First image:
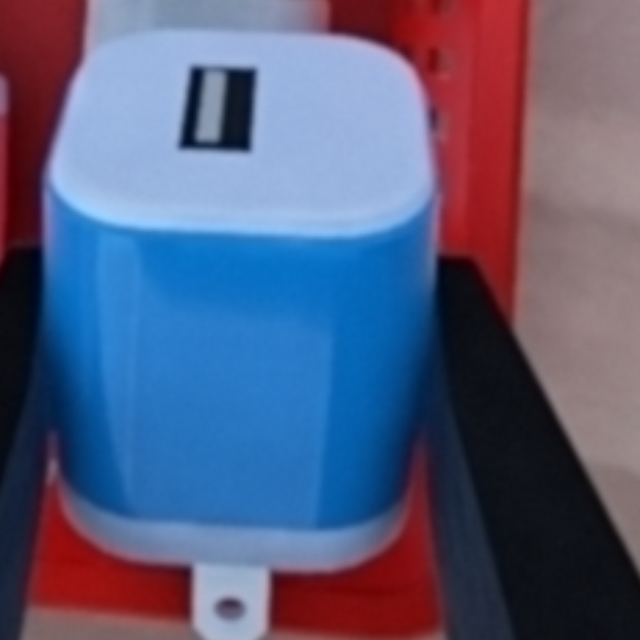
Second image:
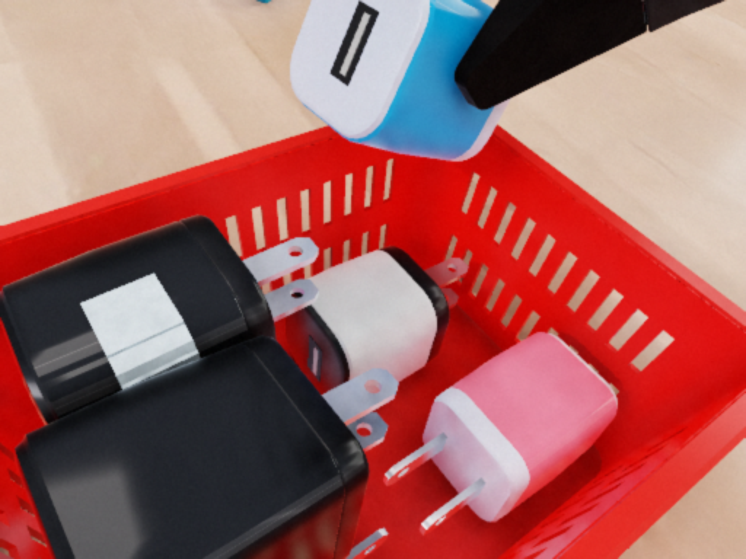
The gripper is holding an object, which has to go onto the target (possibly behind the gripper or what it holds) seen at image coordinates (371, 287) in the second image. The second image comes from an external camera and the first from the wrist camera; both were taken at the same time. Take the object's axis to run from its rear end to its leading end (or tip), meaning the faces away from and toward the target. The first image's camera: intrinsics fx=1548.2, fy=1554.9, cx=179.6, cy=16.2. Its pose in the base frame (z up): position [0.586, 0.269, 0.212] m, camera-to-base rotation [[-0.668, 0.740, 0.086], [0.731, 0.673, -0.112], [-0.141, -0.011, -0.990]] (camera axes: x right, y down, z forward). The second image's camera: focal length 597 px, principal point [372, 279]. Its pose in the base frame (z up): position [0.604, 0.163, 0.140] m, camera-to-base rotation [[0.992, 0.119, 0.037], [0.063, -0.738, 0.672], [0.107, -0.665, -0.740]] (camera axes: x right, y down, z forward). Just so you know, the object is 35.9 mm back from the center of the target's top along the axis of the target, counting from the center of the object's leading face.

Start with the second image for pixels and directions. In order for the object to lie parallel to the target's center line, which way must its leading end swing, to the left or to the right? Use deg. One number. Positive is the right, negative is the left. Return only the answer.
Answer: 18
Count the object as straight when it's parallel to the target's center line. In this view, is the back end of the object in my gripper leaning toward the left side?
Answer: No
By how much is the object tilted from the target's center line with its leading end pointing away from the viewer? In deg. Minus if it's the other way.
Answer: -23
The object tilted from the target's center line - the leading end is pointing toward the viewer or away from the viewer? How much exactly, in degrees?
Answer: 23° toward
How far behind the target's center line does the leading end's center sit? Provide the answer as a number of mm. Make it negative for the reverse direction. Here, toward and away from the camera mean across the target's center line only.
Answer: 10.2
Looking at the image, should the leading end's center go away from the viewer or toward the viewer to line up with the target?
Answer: toward
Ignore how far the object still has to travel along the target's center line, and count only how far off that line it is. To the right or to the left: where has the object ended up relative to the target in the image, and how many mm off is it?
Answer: To the left, 4.1 mm
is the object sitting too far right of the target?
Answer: no
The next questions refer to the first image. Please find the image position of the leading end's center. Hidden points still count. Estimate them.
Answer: [247, 182]
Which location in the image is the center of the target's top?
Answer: [190, 115]
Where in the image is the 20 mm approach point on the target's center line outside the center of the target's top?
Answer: [165, 125]
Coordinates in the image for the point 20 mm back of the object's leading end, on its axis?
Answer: [238, 321]
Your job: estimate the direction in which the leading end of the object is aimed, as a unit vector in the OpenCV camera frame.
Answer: [0.08, -0.47, 0.88]
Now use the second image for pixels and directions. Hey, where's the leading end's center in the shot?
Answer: [374, 135]
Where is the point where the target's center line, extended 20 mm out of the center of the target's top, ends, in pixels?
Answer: [381, 227]
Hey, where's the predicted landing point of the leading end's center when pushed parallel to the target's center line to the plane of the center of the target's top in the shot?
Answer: [359, 255]
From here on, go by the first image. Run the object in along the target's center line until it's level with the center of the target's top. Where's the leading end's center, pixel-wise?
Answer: [278, 153]
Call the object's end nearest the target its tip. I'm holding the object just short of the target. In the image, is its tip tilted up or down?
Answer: Up
